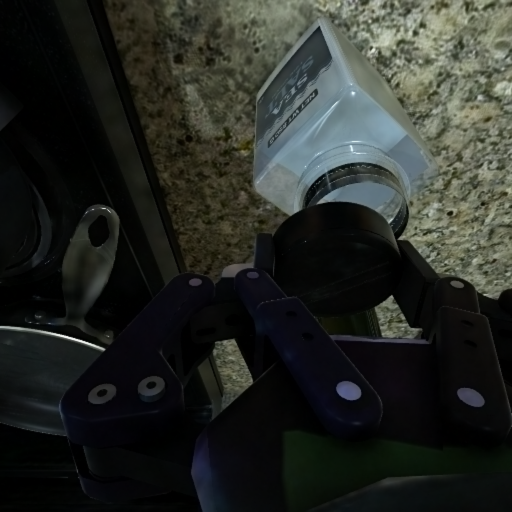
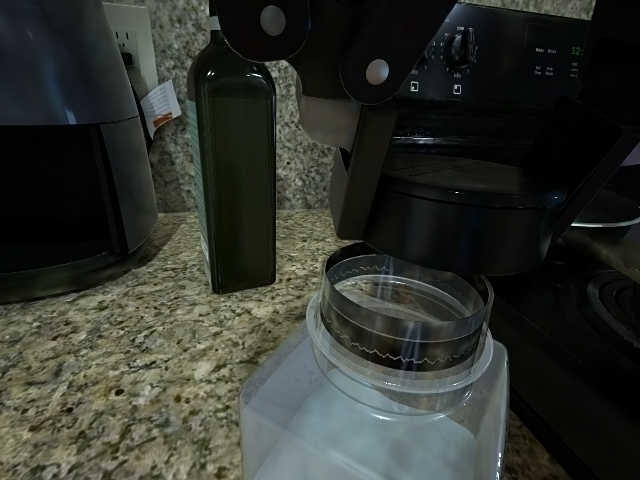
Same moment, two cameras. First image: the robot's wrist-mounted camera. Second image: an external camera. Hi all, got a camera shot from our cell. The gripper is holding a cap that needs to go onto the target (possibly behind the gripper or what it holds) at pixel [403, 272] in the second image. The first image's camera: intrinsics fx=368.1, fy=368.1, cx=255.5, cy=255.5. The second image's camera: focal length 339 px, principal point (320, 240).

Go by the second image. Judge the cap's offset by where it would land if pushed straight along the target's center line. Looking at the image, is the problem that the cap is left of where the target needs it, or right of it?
It's right of it.

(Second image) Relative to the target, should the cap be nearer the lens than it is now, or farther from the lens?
Nearer
